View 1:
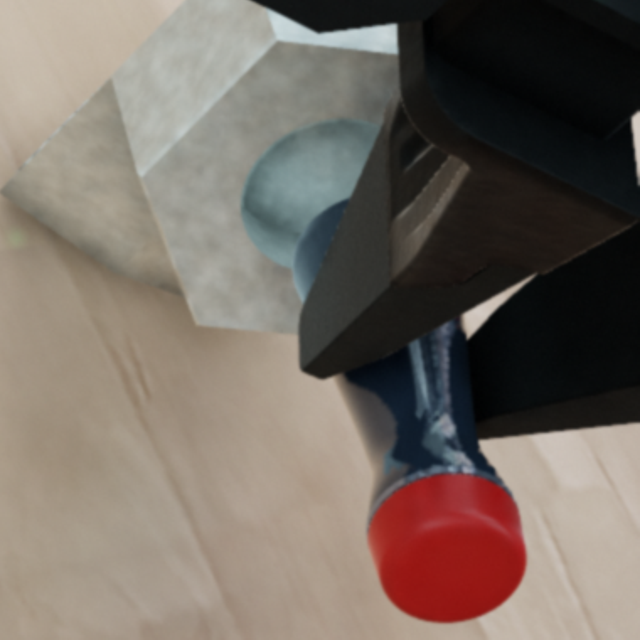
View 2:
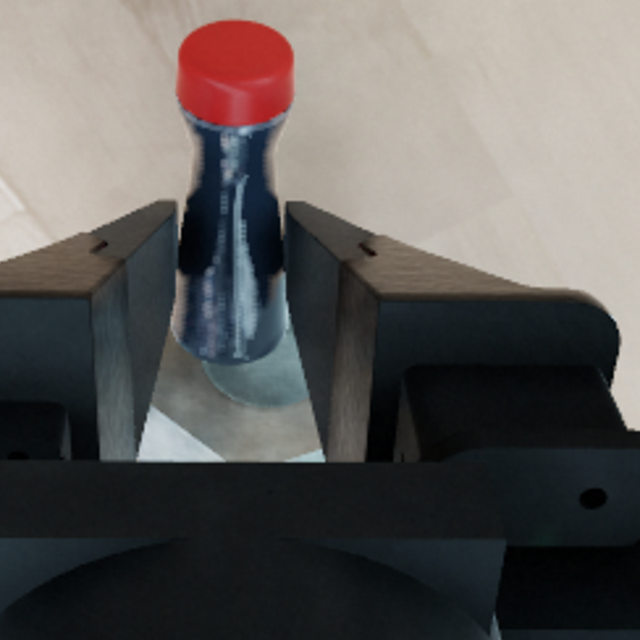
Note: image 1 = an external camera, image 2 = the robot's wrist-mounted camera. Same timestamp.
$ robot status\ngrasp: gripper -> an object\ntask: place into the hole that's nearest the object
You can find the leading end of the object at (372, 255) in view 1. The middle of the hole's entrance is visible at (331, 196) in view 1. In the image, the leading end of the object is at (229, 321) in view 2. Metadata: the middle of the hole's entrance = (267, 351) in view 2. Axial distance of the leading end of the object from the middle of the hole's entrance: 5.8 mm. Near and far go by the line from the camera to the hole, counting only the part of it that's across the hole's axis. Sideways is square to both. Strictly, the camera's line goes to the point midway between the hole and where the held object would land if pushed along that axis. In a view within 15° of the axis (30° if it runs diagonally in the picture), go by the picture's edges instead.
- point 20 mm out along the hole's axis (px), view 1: (361, 279)
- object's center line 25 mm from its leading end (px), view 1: (402, 371)
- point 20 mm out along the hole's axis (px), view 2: (270, 286)
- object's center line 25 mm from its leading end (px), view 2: (231, 227)
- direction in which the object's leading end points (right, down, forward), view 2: [-0.02, 0.72, 0.69]
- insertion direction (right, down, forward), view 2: [-0.01, 0.67, 0.74]
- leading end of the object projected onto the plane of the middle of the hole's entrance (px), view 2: (229, 339)
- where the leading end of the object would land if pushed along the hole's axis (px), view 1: (363, 231)

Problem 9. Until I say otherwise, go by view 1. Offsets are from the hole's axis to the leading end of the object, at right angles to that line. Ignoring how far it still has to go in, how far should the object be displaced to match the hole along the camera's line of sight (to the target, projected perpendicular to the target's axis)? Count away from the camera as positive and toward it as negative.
-7.4 mm

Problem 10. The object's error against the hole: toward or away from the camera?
Away

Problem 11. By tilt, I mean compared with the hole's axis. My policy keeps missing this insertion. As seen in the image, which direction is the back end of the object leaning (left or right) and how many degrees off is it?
Left, 3.9 degrees

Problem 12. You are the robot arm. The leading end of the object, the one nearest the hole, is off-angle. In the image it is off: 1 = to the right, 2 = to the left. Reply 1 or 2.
1

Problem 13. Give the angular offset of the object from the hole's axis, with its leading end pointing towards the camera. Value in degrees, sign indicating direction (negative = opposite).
2.0

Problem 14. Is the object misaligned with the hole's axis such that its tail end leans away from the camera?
yes

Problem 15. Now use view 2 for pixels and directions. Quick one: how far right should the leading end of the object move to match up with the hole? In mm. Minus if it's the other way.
7.4
